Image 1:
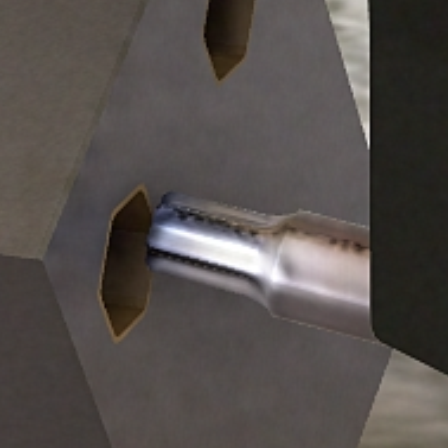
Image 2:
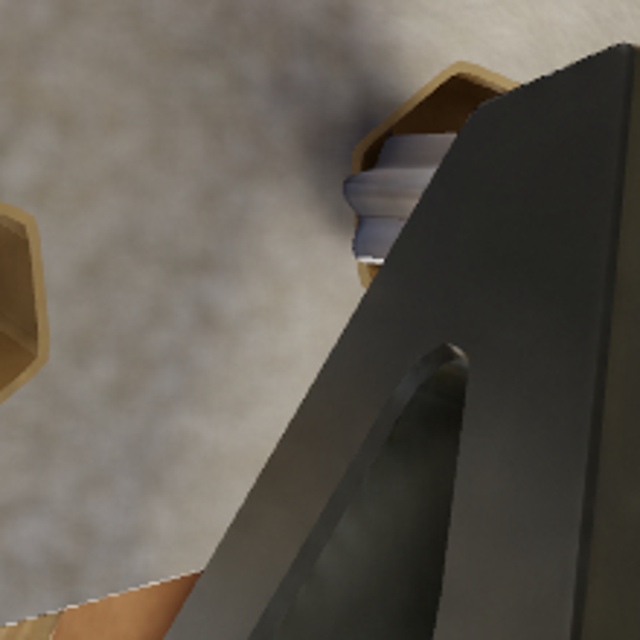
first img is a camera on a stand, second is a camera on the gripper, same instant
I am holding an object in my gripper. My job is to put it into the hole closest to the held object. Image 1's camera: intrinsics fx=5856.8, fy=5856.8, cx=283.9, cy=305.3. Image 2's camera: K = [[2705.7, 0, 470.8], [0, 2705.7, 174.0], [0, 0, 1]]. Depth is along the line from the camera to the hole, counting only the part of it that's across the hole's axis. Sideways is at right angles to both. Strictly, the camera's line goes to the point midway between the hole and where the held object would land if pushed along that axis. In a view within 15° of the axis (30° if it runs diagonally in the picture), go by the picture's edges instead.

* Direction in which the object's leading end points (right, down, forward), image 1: [-0.96, -0.25, 0.14]
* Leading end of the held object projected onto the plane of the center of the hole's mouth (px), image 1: (145, 227)
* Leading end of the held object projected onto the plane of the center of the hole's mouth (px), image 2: (391, 204)
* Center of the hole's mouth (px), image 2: (465, 194)
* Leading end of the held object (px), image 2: (400, 208)
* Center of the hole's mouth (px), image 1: (129, 263)
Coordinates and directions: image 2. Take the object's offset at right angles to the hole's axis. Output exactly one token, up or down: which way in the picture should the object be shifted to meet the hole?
up
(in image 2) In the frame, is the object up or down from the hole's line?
It's down from the line in the frame.
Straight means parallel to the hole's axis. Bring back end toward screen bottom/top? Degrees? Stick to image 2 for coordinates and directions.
Toward screen bottom, 11°
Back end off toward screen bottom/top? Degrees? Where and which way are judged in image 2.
Toward screen top, 11°
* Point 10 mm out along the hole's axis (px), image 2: (560, 236)
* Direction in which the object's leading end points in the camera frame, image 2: [-0.48, 0.01, 0.88]
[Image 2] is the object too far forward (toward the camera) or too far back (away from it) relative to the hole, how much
too far forward, 4 mm
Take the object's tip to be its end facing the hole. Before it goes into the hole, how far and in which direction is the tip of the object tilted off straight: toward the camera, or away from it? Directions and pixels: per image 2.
8° away from the camera
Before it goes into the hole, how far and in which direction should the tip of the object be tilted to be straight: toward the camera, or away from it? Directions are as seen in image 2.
8° toward the camera
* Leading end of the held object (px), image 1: (154, 229)
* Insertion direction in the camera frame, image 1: [-0.93, -0.12, 0.33]
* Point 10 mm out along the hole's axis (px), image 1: (223, 275)
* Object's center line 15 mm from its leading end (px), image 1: (299, 266)
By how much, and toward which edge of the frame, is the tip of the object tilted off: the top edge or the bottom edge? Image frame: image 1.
7° toward the top edge
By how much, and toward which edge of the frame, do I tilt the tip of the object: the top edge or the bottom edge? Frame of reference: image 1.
7° toward the bottom edge
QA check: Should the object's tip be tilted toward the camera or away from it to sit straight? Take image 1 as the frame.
The tip should be tilted 12° away from the camera.
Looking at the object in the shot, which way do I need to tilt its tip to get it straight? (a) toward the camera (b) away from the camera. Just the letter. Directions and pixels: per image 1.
b
